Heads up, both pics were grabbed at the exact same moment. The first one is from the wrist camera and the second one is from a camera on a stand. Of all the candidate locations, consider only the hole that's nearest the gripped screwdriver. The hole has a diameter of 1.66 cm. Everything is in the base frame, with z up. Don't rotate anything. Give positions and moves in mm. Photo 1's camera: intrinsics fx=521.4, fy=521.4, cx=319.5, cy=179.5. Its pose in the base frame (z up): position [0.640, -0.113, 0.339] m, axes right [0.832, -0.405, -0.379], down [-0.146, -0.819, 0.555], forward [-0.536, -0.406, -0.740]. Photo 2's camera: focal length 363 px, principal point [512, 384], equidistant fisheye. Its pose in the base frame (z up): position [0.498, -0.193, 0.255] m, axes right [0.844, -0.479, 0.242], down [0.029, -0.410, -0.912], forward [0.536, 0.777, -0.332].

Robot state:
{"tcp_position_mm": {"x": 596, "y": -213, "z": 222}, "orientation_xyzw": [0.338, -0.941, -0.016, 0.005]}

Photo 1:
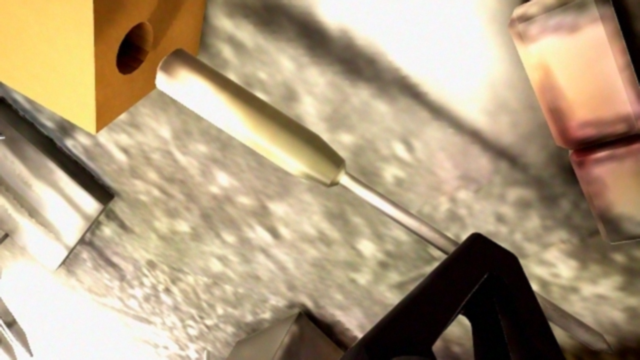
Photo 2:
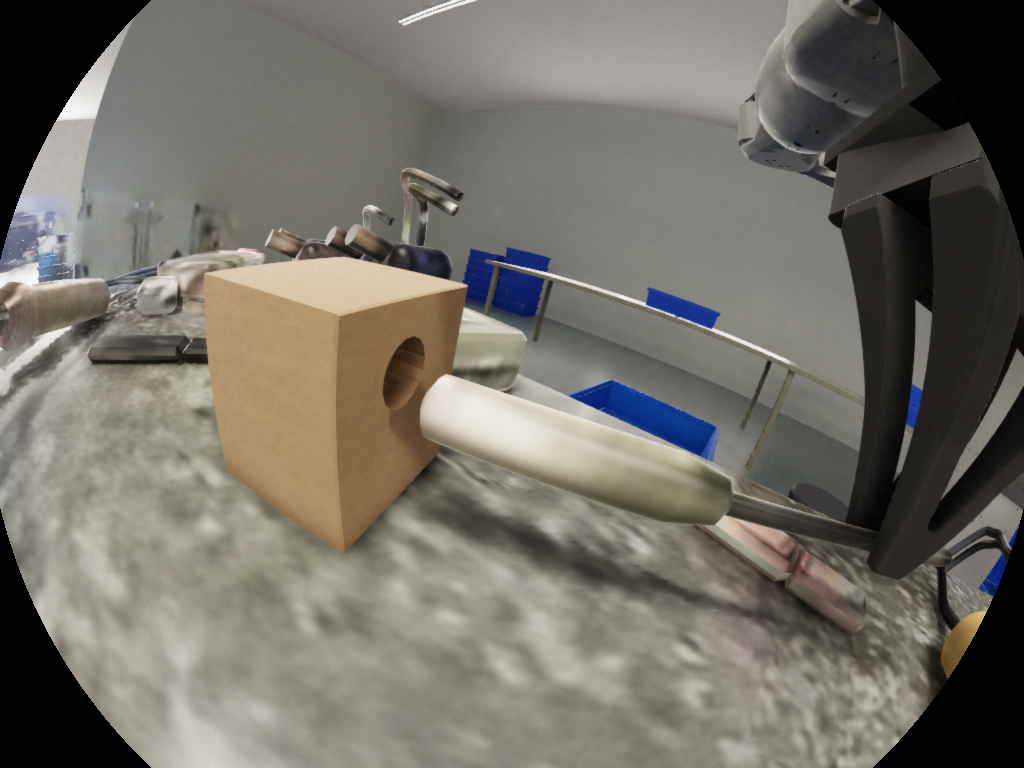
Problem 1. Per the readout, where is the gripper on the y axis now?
-213 mm

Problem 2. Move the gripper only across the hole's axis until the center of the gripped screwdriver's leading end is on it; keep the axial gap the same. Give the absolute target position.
{"x": 598, "y": -211, "z": 225}
